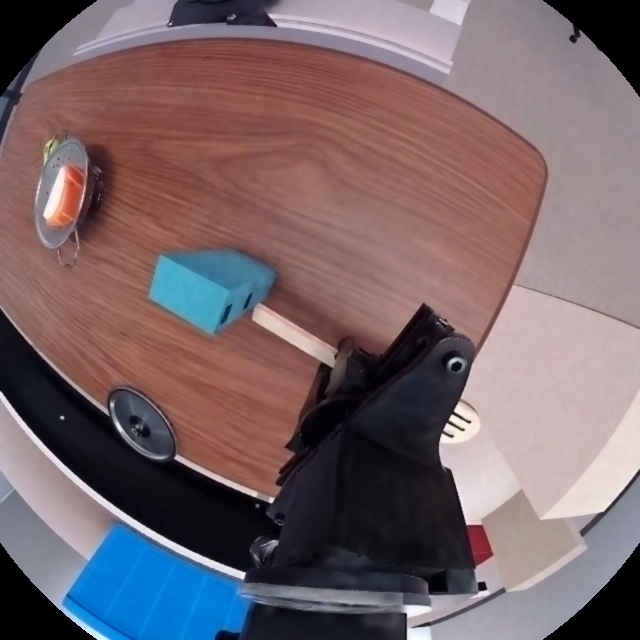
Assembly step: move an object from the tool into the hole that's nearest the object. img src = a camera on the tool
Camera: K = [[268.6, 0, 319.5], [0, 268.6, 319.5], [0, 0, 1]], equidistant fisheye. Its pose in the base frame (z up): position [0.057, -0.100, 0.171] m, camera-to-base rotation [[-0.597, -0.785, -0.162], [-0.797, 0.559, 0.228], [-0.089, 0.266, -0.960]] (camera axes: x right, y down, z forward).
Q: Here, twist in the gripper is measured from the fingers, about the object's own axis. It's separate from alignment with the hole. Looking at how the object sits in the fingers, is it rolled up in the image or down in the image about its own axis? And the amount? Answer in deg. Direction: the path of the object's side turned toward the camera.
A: Can't tell exactly from this view: probably between 18° up and 11° down. I'd look again from closer, or from another side.

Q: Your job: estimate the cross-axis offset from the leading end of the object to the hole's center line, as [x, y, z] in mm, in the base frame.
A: [0.3, -0.6, -5.6]

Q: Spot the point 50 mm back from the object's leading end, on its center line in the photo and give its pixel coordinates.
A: [342, 362]

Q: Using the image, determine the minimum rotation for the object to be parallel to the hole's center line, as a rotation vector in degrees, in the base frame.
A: [0, -1, 4]

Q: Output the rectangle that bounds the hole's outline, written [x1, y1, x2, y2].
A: [242, 292, 252, 309]

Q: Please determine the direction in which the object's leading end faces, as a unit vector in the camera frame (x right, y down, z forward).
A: [-0.86, -0.51, -0.05]

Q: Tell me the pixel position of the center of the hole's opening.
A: [247, 301]

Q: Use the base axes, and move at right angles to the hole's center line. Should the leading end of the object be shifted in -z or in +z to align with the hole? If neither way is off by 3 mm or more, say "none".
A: -z

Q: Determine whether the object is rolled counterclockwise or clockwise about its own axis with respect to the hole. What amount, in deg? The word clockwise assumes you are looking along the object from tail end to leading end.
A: Hard to tell from this view: somewhere between 15° clockwise and 15° counterclockwise. A closer look or another angle would help.

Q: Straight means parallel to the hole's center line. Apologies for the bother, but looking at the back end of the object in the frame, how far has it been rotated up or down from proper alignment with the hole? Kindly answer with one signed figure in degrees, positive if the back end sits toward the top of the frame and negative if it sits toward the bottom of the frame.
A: -4°

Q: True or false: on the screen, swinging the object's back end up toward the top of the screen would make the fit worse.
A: False

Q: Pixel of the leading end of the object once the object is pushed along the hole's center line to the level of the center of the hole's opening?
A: [243, 304]

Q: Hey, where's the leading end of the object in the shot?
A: [254, 310]

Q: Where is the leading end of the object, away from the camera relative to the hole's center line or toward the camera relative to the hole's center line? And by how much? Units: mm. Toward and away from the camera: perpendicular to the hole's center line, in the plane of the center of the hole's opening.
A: Hard to tell from this view: somewhere between 9 mm toward and 1 mm away. I'd look again from closer, or from another side.
